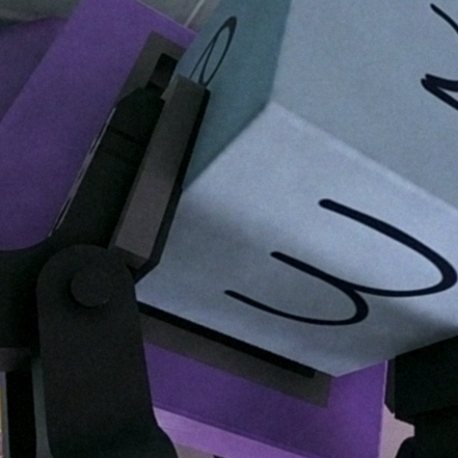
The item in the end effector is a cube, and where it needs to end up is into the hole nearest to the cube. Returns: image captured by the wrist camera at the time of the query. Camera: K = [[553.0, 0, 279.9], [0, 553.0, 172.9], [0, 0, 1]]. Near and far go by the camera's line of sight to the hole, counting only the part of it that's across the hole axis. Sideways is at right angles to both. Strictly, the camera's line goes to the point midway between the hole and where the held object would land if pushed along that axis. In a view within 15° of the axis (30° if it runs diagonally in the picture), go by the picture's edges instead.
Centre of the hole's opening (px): [232, 204]
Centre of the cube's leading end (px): [251, 210]
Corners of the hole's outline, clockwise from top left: [162, 51], [349, 156], [313, 379], [53, 278]
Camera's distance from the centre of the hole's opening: 15.1 cm
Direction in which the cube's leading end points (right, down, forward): [-0.55, 0.46, 0.70]
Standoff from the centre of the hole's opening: 3.7 mm
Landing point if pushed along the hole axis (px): [245, 215]
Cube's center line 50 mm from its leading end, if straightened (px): [367, 116]
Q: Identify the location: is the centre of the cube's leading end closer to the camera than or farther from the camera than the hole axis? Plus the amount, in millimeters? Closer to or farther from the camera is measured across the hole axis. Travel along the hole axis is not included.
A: Farther, 0.9 mm
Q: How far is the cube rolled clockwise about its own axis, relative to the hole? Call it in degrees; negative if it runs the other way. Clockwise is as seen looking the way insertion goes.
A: -1
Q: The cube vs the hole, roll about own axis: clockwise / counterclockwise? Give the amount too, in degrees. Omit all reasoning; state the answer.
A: Counterclockwise, 1°
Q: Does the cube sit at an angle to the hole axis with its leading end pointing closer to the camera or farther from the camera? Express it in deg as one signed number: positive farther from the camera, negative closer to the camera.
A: -5
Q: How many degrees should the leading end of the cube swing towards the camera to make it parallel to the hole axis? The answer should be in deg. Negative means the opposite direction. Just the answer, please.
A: -5
